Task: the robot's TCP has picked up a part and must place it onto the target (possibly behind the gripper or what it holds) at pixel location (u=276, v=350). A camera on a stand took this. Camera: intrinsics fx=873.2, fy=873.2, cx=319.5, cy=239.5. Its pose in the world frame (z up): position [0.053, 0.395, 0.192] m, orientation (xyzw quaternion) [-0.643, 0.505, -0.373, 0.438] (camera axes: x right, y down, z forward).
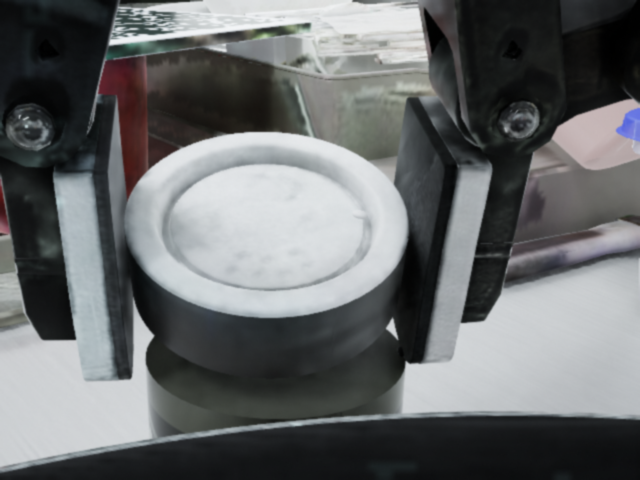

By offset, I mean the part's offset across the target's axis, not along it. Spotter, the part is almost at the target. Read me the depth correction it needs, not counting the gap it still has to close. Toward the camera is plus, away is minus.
+0.7 mm
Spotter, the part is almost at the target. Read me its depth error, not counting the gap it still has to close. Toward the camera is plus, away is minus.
-0.7 mm
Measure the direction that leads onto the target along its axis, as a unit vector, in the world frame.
[0.00, 0.00, -1.00]
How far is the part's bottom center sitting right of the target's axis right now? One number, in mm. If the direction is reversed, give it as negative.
-1.7
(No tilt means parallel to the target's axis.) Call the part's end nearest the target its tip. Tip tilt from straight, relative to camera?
21.4° away from the camera.
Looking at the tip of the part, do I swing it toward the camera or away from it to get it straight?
Toward
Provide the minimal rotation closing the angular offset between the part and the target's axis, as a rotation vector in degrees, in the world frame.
[-6, 21, 0]
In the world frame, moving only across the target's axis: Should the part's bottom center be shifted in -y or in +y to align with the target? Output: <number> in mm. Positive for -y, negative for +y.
1.8
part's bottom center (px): [267, 275]
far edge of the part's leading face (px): [269, 193]
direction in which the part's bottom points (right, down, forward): [-0.06, 0.75, 0.66]
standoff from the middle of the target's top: 12.4 mm
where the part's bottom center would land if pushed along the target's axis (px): [265, 348]
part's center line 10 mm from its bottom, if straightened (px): [268, 213]
